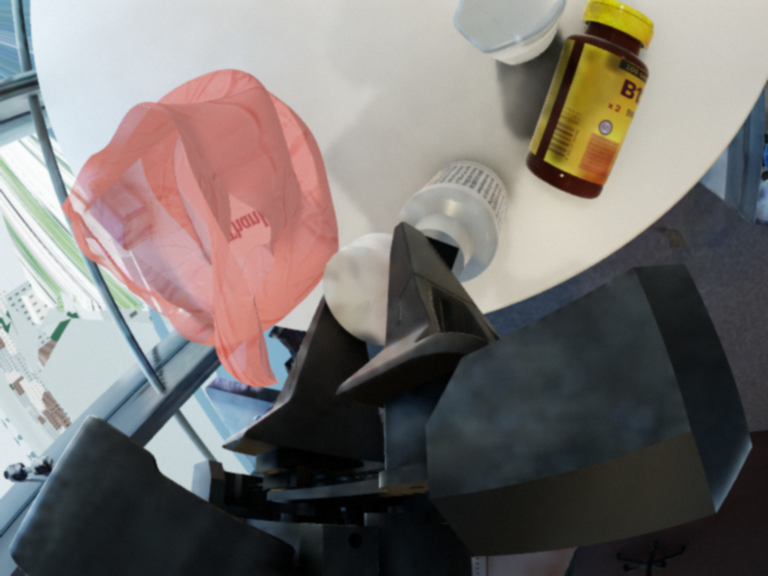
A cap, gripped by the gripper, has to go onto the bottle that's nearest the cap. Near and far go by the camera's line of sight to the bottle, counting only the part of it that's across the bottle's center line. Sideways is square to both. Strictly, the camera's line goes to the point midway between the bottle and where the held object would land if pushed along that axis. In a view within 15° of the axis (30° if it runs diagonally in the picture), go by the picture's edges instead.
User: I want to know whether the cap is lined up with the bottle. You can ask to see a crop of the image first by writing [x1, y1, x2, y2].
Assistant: [290, 100, 530, 340]
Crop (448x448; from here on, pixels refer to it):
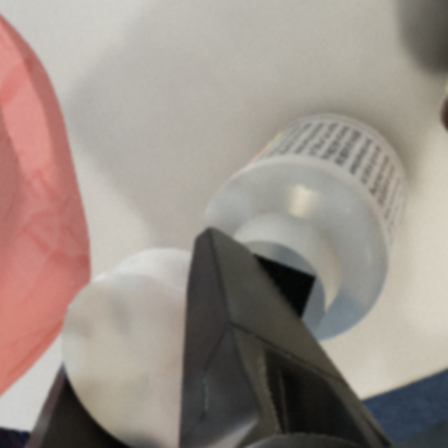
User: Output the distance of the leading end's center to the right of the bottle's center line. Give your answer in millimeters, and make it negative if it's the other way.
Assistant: -10.8
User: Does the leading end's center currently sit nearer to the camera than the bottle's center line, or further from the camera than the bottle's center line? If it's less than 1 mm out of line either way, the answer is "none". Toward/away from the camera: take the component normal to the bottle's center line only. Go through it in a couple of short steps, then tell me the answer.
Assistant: Leading end at (179, 340), bottle at (266, 296)
Gap along the axis ≈ 42.5 mm
Pushed straight on, it lands at (241, 258)
Its miss has a component of 17.7 px nearer to the camera
Scale that way ≈ 3.38 px/mm
Offset = 17.7 / 3.38 = 5.2 mm
Final answer: Nearer
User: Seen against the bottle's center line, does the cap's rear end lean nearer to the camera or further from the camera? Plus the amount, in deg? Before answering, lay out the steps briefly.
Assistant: Leading end at (179, 340)
10 mm back along its center line: (156, 361)
If it were straight, that would be at (160, 365)
The difference has a component of 0.7 px nearer to the camera
At about 3.95 px/mm, that's 0.7 / 3.95 = 0.2 mm
Its rear end leans asin(0.2 / 10) = 1° that way, so its leading end points further from the camera
Final answer: Nearer, 1 deg
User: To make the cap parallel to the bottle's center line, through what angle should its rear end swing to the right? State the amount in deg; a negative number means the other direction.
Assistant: 6
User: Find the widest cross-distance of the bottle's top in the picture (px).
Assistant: 121 px
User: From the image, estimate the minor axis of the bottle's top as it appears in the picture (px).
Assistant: 103 px
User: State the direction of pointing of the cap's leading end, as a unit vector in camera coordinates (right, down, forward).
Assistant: [0.45, -0.42, 0.78]
